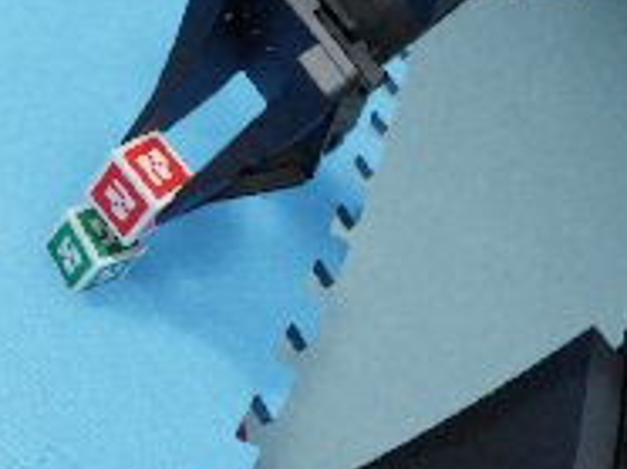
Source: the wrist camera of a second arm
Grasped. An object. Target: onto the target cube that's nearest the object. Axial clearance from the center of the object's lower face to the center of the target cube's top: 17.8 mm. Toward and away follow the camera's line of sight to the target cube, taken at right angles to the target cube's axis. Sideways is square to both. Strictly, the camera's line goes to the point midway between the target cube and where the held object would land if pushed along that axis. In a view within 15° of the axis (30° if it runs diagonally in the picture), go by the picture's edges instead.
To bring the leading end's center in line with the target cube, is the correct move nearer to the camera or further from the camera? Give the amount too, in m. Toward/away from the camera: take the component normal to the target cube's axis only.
Hard to tell from this view: probably between 0.0080 m nearer and 0.0020 m further. I'd look again from closer, or from another side.
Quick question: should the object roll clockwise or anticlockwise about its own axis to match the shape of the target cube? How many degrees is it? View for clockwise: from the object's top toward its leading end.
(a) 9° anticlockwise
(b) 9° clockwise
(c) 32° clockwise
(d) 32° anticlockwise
b
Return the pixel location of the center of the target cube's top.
[107, 229]
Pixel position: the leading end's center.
[125, 206]
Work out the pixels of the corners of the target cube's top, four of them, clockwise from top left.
[66, 209], [115, 193], [147, 248], [99, 267]
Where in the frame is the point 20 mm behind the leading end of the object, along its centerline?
[144, 182]
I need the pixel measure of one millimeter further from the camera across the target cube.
1.5
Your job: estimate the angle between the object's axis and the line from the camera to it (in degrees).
45
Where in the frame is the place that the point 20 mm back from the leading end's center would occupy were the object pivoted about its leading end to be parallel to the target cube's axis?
[144, 183]
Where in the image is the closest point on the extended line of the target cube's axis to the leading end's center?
[123, 209]
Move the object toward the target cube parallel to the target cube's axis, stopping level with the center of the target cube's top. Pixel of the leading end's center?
[109, 226]
